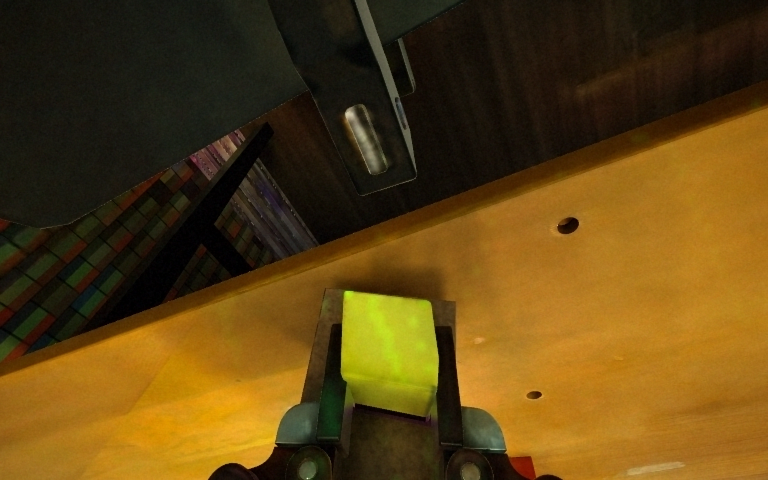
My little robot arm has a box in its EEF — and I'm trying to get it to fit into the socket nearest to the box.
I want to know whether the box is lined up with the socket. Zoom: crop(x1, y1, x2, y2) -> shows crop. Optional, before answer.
crop(300, 280, 490, 470)
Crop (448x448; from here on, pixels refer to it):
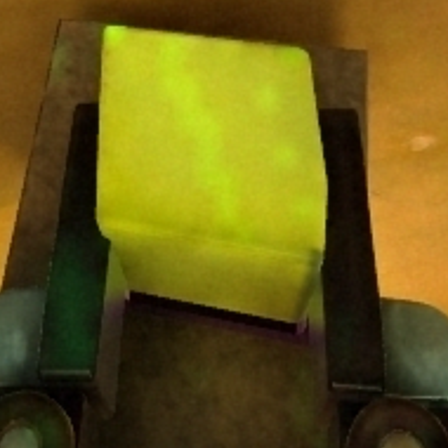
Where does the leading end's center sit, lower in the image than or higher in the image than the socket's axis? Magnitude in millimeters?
0 mm
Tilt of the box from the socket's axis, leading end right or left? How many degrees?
1° right
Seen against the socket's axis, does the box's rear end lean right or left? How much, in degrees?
1° left
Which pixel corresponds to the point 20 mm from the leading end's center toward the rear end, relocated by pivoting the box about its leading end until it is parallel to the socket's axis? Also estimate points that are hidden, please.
(208, 181)
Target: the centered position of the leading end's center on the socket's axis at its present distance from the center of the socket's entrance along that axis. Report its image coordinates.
(211, 213)
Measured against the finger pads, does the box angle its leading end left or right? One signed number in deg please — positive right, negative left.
0
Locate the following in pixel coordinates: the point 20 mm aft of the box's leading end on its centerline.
(206, 171)
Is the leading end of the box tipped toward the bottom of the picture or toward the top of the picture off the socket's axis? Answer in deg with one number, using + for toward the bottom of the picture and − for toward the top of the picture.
+4
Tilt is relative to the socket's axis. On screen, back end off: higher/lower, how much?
Higher, 4°
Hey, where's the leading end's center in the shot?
(207, 215)
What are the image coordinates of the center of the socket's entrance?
(211, 223)
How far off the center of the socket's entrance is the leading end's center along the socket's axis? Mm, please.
Hard to tell from nearly end-on: probably 0 to 10 mm. A look from the side would settle it.
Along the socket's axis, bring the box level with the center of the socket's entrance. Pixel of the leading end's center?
(207, 225)
